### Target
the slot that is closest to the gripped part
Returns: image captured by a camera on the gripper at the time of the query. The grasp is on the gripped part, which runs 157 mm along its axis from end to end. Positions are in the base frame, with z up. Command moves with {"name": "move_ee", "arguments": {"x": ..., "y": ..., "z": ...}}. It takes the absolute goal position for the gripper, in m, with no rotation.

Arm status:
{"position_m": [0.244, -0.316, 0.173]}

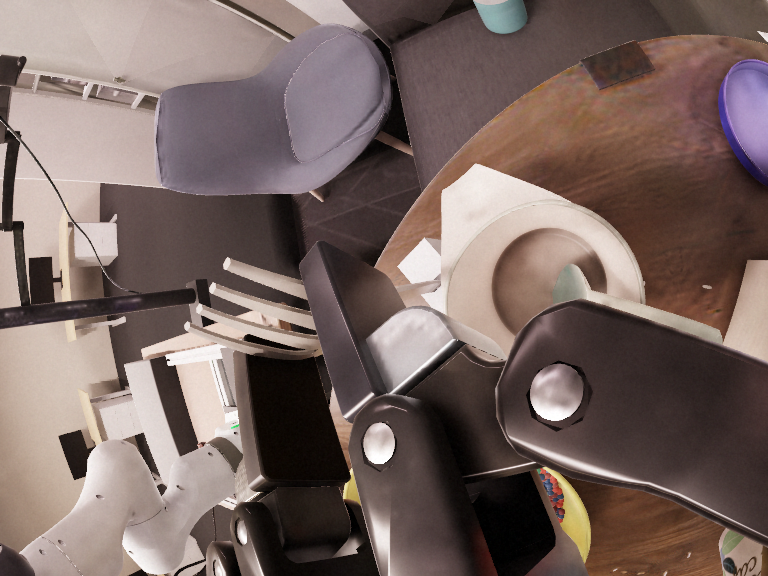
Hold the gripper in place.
{"name": "move_ee", "arguments": {"x": 0.244, "y": -0.316, "z": 0.173}}
